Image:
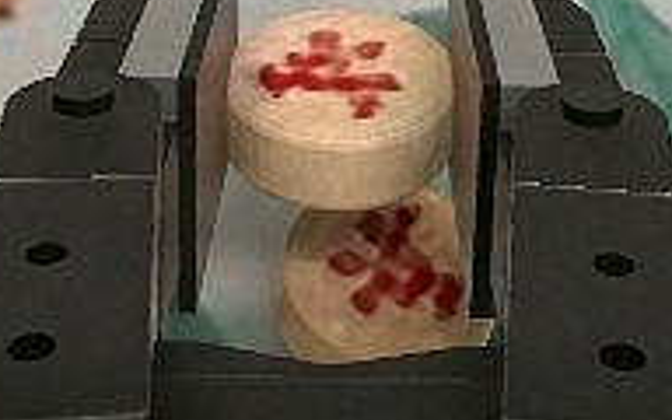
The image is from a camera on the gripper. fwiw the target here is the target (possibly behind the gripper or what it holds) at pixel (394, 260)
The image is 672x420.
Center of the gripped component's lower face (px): [339, 141]
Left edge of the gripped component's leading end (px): [226, 129]
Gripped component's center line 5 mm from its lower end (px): [340, 102]
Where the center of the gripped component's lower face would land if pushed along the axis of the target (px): [322, 228]
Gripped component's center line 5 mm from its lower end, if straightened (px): [345, 108]
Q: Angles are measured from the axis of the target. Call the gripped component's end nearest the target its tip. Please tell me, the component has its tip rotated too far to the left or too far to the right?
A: Too far to the right.
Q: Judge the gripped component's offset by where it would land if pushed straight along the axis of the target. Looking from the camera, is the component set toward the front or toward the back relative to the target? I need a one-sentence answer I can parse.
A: It is set toward the back.
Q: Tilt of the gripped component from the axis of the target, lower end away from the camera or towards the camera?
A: Towards
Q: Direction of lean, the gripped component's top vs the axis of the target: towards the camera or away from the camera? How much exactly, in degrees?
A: Away, 9.8°
